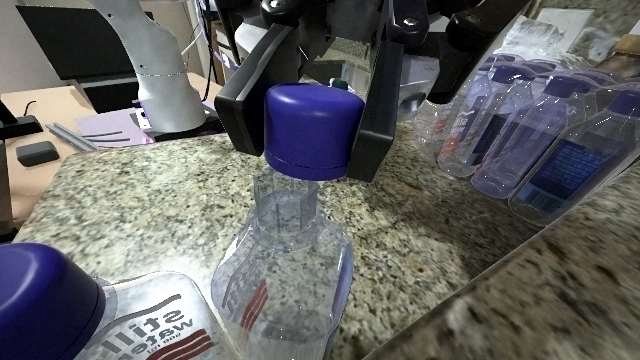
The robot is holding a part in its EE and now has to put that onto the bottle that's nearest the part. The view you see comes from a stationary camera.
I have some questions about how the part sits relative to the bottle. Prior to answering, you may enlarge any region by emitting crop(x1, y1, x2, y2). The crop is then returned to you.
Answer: crop(190, 40, 380, 230)
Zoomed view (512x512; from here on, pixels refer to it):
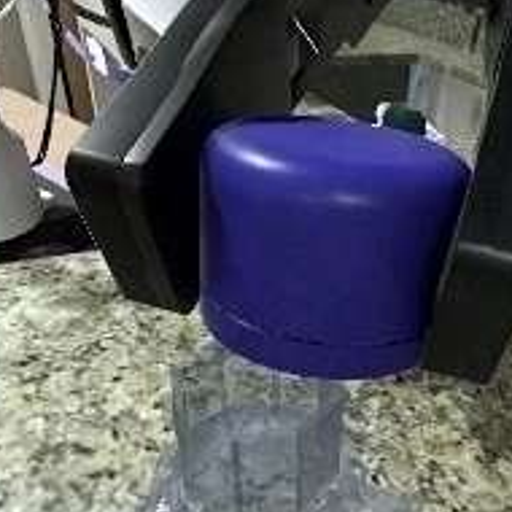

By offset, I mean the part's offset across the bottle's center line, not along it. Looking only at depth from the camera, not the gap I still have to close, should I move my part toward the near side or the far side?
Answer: Toward the far side.

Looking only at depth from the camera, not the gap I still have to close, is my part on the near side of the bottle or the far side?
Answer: It's on the near side.

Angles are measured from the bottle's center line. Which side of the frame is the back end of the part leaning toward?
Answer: Right

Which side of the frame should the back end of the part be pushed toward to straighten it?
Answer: Left

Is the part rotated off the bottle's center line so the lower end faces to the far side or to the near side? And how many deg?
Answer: Near side, 5.6°

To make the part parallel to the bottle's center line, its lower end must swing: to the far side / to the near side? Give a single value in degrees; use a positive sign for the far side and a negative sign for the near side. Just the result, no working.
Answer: 5.6
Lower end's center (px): (323, 315)
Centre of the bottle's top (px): (256, 381)
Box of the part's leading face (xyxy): [200, 268, 441, 381]
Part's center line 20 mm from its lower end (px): (344, 144)
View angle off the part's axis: 63.5°
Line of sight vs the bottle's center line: 51.3°
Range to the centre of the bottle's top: 8.1 cm
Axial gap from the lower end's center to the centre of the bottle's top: 12 mm
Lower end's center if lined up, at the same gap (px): (253, 307)
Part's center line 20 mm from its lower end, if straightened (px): (331, 147)
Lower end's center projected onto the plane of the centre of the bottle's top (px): (320, 389)
